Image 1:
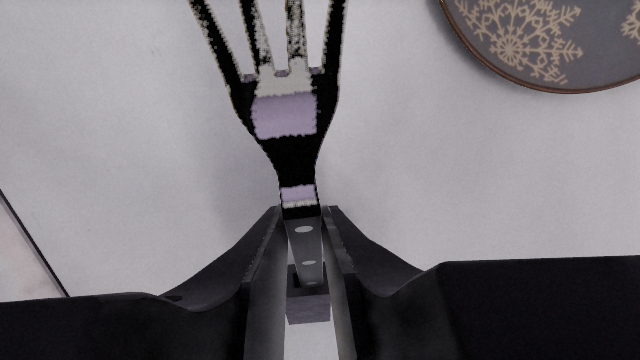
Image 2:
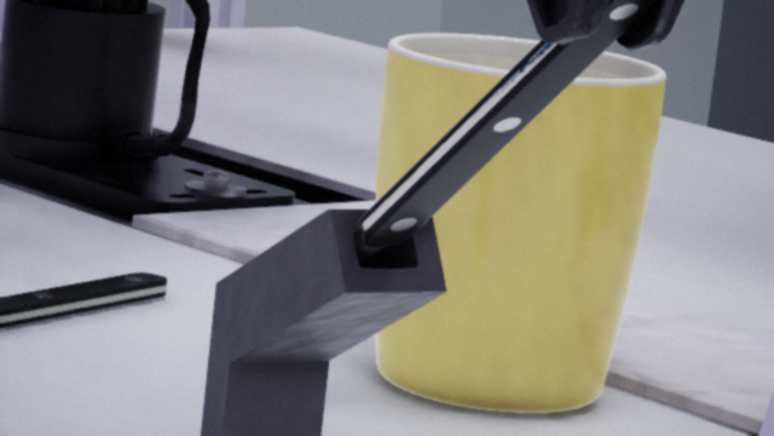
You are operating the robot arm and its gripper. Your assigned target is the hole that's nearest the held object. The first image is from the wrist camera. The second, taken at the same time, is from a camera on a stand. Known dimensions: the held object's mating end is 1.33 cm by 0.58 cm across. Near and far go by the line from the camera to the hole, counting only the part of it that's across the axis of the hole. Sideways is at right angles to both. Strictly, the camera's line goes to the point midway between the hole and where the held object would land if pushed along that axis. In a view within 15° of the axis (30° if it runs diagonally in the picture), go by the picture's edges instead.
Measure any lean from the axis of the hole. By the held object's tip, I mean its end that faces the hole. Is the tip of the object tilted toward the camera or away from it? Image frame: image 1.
away
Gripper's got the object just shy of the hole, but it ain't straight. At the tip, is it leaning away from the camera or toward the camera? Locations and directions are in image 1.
Away
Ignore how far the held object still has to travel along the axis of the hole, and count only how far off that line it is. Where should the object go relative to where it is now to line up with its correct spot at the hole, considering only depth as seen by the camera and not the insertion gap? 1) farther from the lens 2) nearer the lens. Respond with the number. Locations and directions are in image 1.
1
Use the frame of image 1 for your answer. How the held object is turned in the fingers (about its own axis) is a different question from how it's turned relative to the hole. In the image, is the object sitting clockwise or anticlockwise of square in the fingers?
anticlockwise
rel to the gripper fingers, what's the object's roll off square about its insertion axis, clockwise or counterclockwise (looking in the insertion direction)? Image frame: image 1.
counterclockwise
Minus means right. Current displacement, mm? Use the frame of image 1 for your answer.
-3 mm
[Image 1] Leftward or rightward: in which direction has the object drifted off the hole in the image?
Rightward
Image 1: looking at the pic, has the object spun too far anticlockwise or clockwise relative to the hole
anticlockwise
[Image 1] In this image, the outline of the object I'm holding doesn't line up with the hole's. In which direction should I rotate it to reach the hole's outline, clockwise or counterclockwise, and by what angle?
Clockwise, 2.4°.
